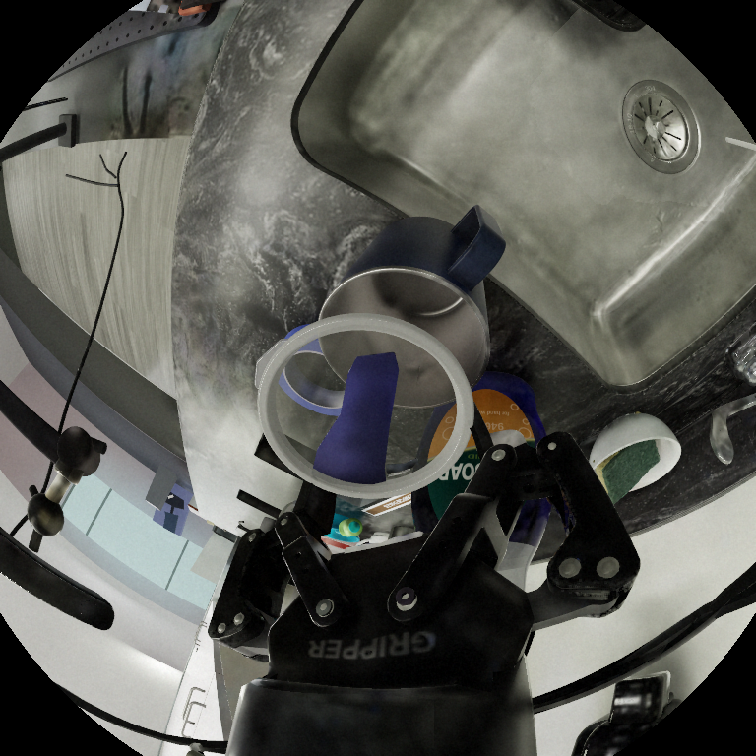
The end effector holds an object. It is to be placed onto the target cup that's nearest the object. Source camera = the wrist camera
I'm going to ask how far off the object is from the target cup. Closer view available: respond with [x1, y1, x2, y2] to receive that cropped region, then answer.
[230, 190, 580, 540]
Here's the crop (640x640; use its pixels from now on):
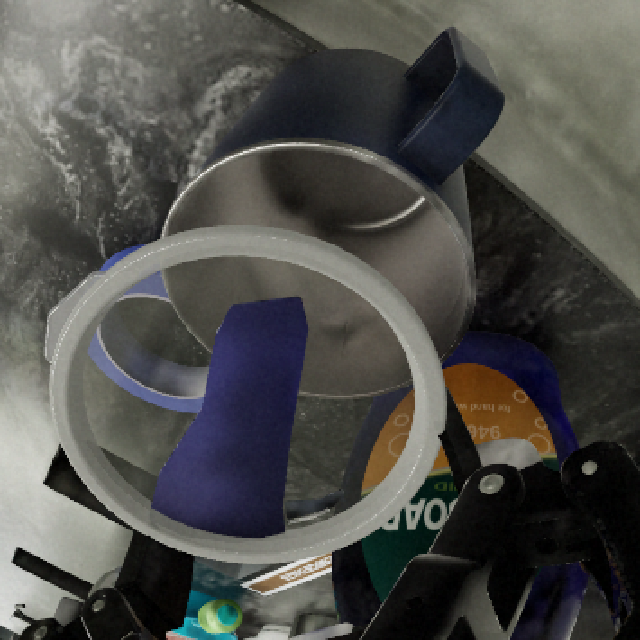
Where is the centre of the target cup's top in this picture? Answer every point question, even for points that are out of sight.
(311, 293)
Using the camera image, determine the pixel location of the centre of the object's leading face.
(241, 422)
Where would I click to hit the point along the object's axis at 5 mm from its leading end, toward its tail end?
(239, 434)
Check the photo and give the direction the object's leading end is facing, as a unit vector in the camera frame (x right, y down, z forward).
[0.05, -0.46, 0.89]
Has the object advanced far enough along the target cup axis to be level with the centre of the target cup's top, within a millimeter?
no
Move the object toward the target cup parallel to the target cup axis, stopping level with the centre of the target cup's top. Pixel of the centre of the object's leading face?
(278, 315)
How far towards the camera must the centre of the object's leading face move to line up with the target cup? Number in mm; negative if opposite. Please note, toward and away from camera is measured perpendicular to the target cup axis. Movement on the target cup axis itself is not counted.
12
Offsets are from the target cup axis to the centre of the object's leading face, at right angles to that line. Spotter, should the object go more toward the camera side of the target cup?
Yes
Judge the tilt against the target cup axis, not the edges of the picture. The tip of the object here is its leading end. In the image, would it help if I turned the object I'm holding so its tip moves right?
Yes
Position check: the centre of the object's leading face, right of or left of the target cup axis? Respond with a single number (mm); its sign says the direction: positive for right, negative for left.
-7
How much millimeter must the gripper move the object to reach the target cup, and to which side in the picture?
7 mm to the right
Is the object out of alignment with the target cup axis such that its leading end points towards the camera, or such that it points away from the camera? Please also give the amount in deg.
away, 20°
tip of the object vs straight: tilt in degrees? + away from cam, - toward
+20°
